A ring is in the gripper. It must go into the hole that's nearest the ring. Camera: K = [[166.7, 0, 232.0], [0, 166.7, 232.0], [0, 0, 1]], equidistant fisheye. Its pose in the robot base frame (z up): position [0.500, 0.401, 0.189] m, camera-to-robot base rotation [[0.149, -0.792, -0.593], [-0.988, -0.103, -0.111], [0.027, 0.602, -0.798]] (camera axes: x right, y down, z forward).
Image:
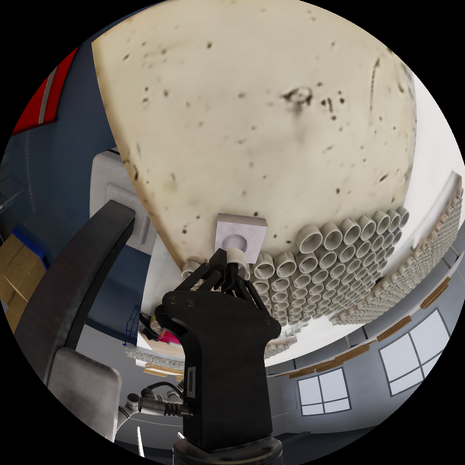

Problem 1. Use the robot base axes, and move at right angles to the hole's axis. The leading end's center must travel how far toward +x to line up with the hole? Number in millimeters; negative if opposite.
-3.1
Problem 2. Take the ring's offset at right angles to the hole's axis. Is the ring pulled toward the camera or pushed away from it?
pulled
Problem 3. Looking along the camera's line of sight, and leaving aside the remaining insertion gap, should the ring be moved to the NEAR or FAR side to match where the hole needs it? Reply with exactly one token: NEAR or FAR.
FAR
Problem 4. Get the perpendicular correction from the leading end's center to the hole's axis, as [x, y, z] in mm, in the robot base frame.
[-3.1, -3.7, 0.0]
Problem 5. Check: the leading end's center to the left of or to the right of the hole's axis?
left
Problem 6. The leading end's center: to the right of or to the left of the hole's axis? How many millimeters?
3.1 mm left
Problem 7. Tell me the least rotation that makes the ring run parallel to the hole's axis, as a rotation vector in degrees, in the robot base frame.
[0, -1, 0]
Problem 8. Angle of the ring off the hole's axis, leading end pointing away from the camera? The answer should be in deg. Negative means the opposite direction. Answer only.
+1
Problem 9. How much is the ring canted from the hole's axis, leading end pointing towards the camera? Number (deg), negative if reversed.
-1
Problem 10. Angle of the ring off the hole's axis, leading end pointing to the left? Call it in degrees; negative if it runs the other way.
0
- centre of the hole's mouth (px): (234,246)
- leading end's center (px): (232,260)
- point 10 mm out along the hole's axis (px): (234,253)
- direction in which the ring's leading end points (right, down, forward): [-0.03, -0.59, 0.81]
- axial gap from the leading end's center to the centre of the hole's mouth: 24.3 mm
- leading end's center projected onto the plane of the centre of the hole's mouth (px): (231,244)
